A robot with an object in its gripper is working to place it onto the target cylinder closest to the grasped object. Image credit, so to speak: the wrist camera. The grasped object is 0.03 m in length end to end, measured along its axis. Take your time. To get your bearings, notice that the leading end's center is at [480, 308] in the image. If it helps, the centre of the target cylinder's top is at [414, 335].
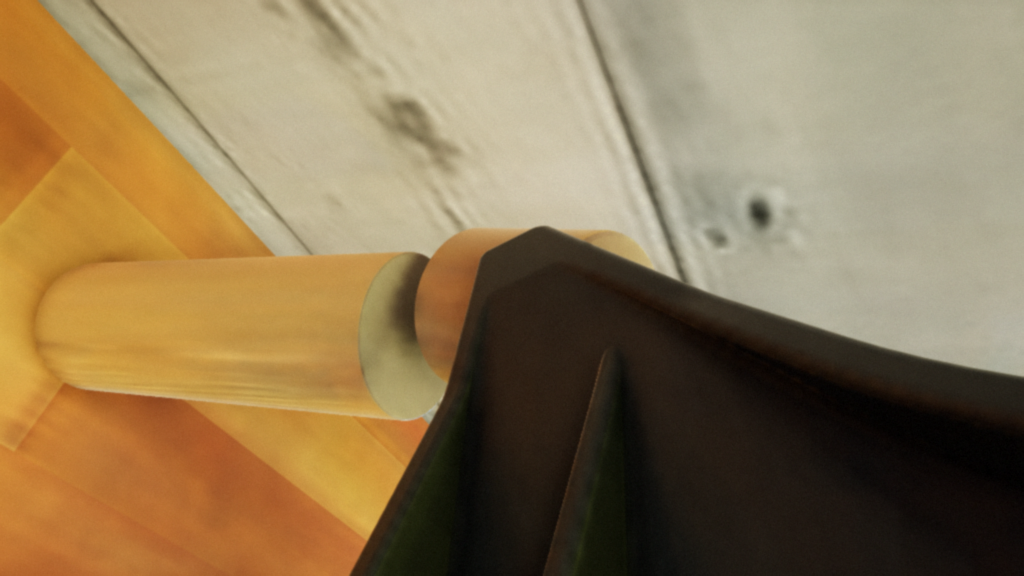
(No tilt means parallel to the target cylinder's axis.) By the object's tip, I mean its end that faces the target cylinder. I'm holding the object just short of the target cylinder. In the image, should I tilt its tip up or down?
Down
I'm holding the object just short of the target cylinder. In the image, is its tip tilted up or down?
Up
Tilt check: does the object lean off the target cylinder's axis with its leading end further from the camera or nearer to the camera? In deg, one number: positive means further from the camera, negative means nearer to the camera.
+16.8
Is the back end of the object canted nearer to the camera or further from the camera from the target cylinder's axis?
nearer
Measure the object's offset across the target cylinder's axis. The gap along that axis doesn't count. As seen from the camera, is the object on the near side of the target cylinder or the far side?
far
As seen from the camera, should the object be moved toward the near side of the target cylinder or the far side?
near
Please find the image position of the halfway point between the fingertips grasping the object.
[571, 290]
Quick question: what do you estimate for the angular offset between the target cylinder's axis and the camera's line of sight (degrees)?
53.6
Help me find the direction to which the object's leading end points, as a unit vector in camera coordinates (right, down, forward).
[-0.69, -0.07, 0.72]
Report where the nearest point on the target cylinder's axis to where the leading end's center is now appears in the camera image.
[459, 337]
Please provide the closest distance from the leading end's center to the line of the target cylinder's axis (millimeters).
8.1
